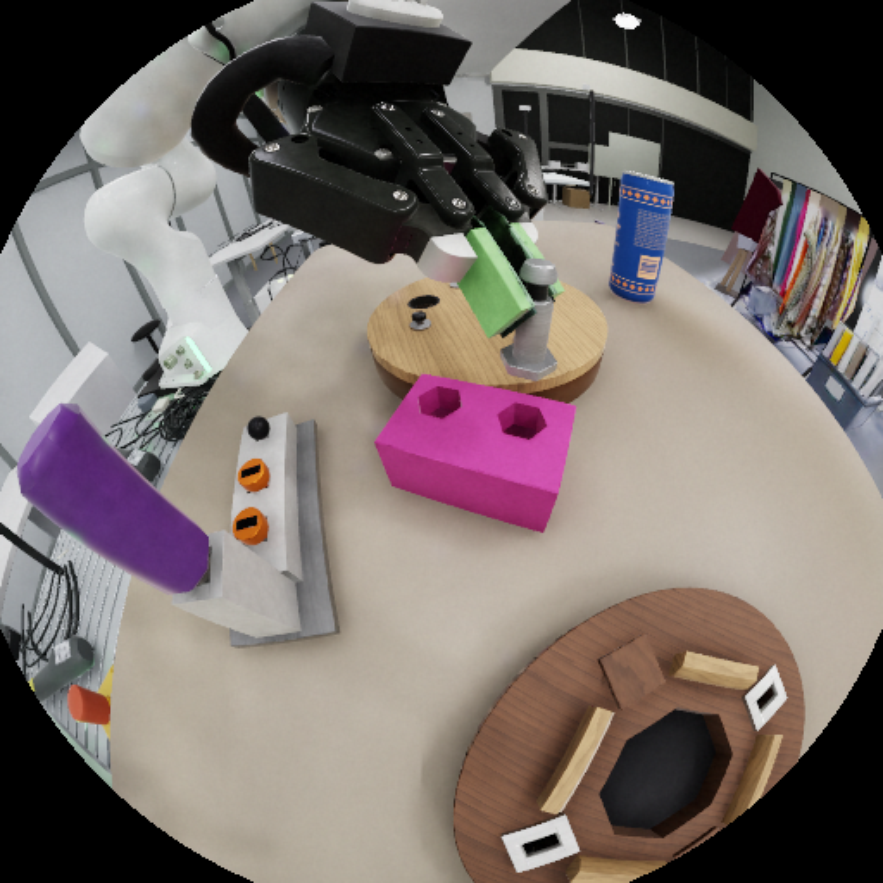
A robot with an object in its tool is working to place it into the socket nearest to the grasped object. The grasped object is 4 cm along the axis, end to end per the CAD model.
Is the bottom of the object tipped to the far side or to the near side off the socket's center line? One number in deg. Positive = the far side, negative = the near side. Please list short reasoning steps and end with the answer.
Bottom at (527, 365)
30 mm back along its center line: (537, 291)
If it were straight, that would be at (532, 292)
The difference has a component of 1.2 px to the far side
At about 1.21 px/mm, that's 1.2 / 1.21 = 1.0 mm
Its top leans asin(1.0 / 30) = 2° that way, so its bottom points to the near side
Answer: -2

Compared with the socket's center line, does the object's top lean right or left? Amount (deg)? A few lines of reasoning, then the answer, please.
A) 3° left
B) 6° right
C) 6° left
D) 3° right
Bottom at (527, 365)
30 mm back along its center line: (537, 291)
If it were straight, that would be at (532, 292)
The difference has a component of 5.0 px right
At about 3.09 px/mm, that's 5.0 / 3.09 = 1.6 mm
Its top leans asin(1.6 / 30) = 3° that way, so its bottom points left
Answer: D

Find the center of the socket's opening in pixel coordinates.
(522, 420)

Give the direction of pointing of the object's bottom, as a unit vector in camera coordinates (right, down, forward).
[0.04, 0.66, 0.75]

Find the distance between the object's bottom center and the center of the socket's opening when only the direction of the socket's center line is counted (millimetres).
29.7

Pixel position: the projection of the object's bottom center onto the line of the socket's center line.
(527, 365)
